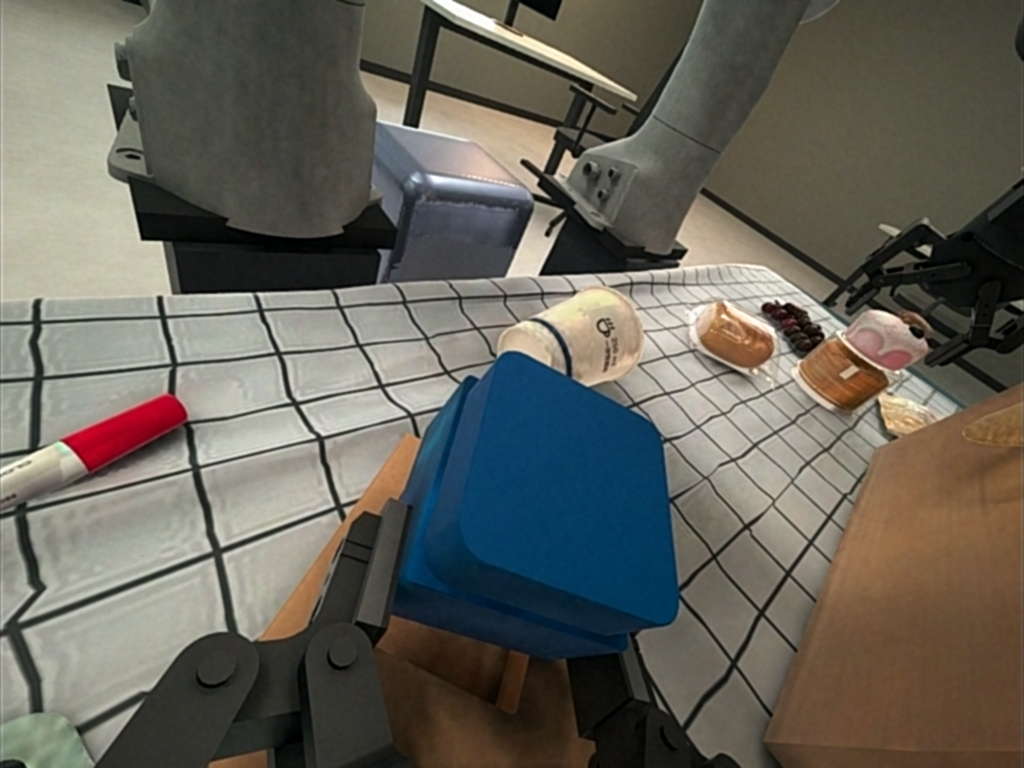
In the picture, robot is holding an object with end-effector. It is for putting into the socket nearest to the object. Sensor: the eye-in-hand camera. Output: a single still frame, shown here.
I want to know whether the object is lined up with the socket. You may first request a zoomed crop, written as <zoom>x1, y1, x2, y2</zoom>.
<zoom>230, 318, 680, 768</zoom>
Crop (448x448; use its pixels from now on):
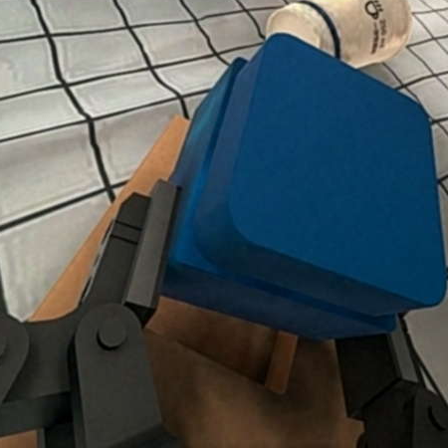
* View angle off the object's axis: 30.6°
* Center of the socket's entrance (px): [229, 250]
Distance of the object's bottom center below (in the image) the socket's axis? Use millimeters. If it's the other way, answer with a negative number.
-6.8
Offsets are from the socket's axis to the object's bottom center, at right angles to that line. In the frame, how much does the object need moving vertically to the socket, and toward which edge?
6.8 mm, toward the bottom edge
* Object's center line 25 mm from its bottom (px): [289, 192]
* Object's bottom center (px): [253, 214]
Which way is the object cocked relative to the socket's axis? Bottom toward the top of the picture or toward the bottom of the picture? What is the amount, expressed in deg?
8.8° up
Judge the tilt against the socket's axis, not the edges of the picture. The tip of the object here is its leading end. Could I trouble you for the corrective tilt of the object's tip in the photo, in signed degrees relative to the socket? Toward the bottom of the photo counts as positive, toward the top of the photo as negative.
+8.8°
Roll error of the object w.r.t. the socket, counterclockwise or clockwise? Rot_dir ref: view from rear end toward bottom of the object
Counterclockwise
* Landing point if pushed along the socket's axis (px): [239, 233]
